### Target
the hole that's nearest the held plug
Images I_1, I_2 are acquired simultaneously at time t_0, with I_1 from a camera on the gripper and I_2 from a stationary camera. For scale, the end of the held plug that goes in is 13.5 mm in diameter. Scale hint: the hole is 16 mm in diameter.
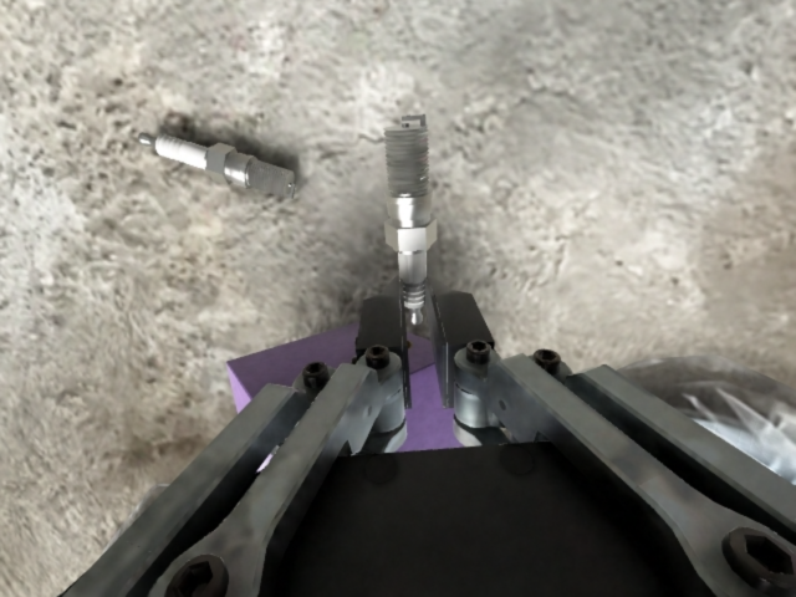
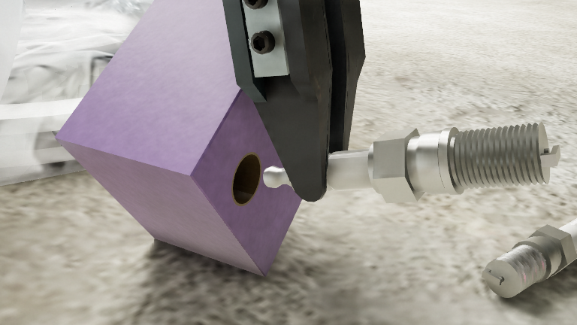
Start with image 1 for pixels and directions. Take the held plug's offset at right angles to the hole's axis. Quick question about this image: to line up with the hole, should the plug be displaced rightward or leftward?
It should be displaced leftward.

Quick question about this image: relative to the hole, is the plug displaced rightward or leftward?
It's displaced rightward.

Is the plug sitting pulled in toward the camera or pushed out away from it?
Pulled in toward the camera, 8.0 mm.

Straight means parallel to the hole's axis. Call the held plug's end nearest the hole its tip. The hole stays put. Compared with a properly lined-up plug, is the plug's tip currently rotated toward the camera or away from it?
The tip is rotated 19° away from the camera.

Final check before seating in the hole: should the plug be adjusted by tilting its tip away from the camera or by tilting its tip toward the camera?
It should be adjusted by tilting its tip 19° toward the camera.
